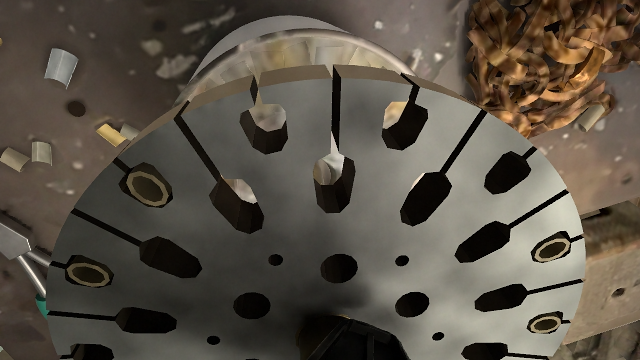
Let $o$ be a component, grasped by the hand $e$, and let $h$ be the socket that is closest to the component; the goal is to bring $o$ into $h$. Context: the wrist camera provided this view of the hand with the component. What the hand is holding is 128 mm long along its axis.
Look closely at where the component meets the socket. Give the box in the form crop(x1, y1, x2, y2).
crop(230, 100, 380, 250)
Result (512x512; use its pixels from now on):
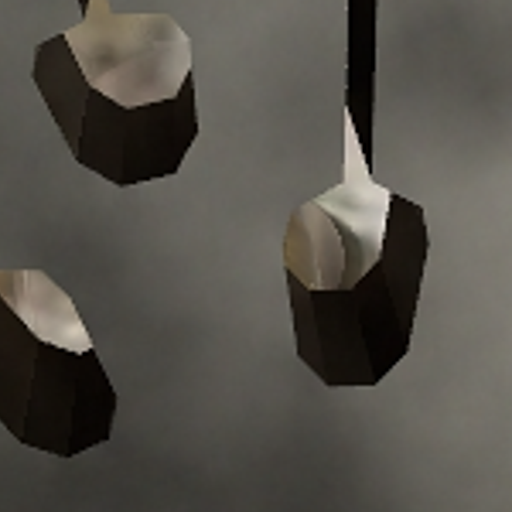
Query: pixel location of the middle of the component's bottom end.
(263, 250)
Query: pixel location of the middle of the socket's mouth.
(268, 275)
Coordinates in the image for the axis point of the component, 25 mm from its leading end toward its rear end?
(276, 347)
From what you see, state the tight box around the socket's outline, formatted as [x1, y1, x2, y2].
[175, 189, 359, 356]
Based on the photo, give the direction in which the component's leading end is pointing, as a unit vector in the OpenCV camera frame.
[-0.09, -0.46, 0.88]
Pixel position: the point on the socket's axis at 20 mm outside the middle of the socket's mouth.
(291, 348)
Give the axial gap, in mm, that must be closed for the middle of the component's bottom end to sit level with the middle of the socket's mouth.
3.3 mm
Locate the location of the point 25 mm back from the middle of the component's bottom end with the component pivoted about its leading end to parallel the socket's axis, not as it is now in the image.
(292, 342)
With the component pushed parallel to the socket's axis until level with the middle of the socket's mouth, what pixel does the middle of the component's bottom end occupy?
(260, 239)
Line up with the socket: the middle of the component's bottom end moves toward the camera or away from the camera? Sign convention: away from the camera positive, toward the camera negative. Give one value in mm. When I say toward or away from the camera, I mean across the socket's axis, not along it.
+5.6
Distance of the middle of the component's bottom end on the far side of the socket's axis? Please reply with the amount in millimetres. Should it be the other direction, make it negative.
-5.6
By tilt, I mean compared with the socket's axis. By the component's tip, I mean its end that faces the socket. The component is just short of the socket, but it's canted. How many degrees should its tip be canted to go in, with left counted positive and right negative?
+4°
